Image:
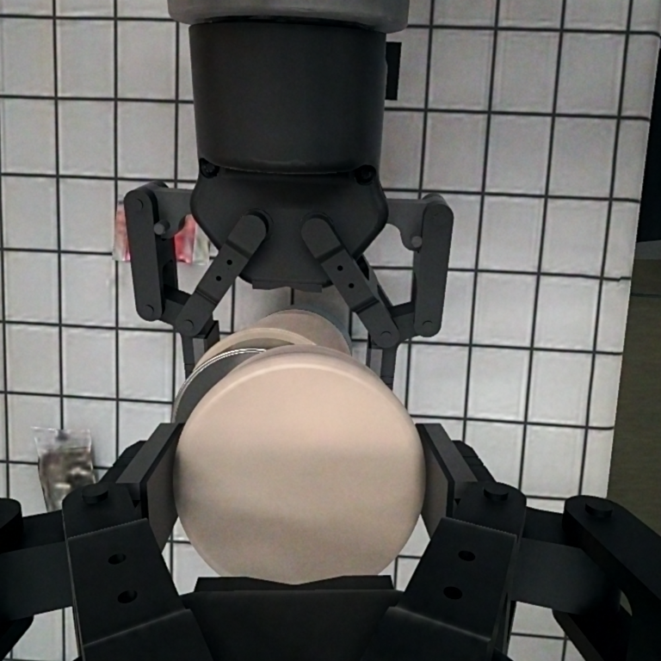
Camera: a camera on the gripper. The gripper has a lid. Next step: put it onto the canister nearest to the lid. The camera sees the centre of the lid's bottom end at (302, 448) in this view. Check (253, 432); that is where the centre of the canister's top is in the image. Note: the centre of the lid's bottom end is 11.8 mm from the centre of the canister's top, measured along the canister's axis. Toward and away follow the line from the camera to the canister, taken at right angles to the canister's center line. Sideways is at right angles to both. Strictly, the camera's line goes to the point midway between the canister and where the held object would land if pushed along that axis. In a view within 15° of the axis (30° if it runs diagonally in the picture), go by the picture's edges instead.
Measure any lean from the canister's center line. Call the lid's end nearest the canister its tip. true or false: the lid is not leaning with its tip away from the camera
false
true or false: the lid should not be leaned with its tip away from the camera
true
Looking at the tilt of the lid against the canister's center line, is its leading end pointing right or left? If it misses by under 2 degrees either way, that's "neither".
left
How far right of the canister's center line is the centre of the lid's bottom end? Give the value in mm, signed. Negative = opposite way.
16
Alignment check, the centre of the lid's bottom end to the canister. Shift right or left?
left
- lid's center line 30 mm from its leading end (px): (300, 481)
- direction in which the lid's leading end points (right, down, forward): [-0.04, -0.05, 1.00]
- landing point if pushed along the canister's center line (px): (305, 436)
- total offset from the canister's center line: 17 mm
